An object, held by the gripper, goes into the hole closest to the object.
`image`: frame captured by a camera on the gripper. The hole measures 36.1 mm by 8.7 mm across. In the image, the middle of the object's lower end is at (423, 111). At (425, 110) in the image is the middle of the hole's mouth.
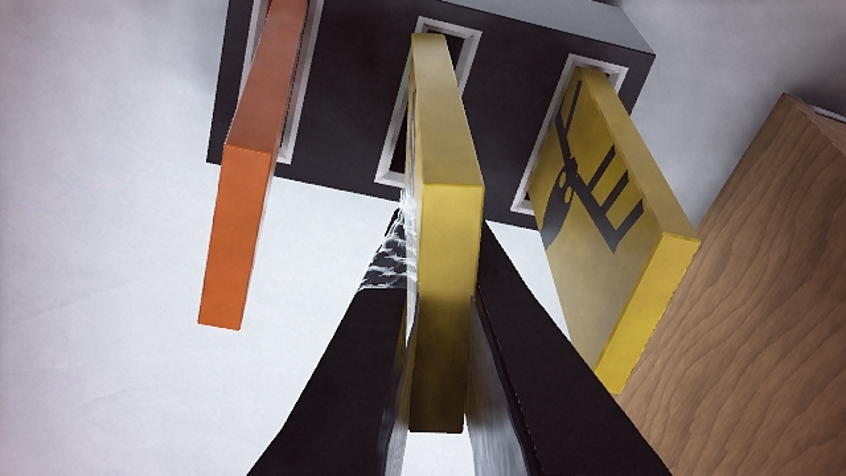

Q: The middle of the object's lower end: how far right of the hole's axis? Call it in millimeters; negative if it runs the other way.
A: 0
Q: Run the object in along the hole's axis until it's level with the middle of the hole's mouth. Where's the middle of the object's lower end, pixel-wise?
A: (422, 102)
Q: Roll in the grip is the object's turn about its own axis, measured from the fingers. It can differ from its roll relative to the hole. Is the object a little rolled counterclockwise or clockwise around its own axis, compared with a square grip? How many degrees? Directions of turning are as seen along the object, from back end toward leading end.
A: clockwise, 1 degree
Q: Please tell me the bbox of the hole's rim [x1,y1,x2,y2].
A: [383, 26, 471, 185]
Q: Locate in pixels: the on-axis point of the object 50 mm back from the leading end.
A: (431, 192)
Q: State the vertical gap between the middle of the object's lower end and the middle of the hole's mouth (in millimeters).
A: 5 mm
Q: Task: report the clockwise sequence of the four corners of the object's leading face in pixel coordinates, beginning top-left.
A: (411, 32), (444, 33), (435, 185), (404, 183)
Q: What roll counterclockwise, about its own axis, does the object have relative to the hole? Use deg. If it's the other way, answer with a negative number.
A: +11
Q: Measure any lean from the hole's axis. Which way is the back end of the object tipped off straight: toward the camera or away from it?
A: The back end is tipped toward the camera.
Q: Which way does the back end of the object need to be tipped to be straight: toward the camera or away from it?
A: The back end needs to be tipped away from the camera.
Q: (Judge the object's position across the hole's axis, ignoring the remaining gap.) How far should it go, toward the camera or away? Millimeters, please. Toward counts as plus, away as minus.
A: -2 mm
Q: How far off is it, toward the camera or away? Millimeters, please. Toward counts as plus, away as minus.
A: +2 mm
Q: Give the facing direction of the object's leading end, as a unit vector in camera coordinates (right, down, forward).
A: [-0.03, -0.41, 0.91]
